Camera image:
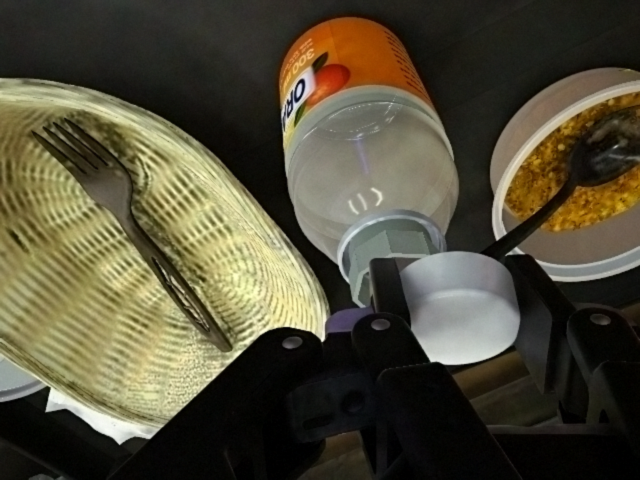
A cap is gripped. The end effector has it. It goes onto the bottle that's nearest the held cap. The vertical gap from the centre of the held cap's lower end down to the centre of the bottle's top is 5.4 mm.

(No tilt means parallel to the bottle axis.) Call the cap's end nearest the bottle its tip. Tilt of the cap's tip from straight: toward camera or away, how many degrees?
Toward, 3°
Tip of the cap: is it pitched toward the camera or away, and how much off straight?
Toward, 3°
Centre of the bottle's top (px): (401, 288)
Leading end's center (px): (451, 291)
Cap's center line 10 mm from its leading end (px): (454, 320)
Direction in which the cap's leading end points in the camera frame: [0.06, -0.72, 0.69]
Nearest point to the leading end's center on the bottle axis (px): (405, 302)
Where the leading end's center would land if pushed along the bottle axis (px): (446, 278)
